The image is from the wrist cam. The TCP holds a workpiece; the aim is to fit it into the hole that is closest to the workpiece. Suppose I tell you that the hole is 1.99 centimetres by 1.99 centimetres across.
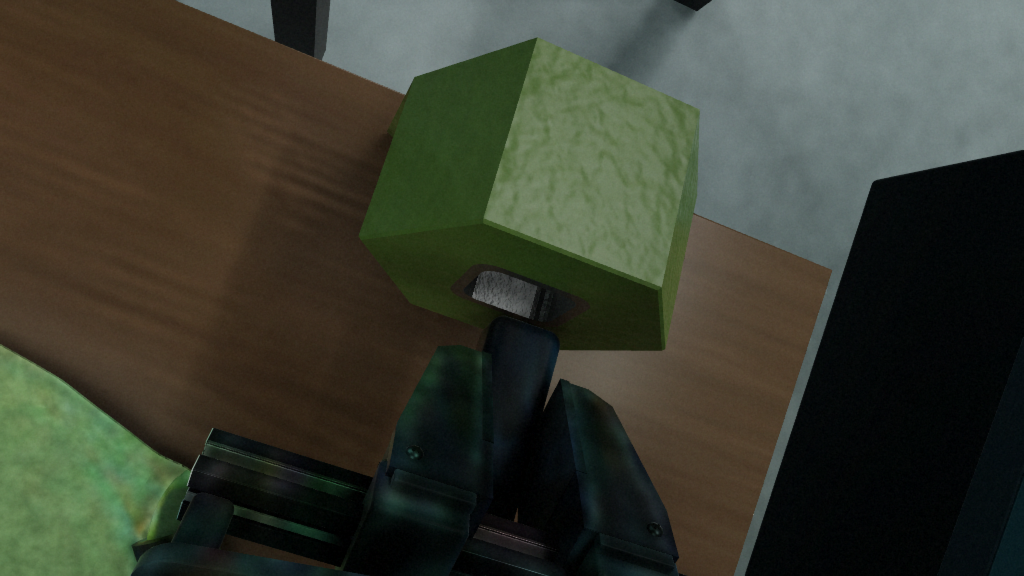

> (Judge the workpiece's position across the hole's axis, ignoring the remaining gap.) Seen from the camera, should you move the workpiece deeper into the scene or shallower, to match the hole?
Shallower
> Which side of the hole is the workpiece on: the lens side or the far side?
the far side
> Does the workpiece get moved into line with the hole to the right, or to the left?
left
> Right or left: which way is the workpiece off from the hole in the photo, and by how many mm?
Right, 2.6 mm
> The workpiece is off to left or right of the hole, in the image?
Right
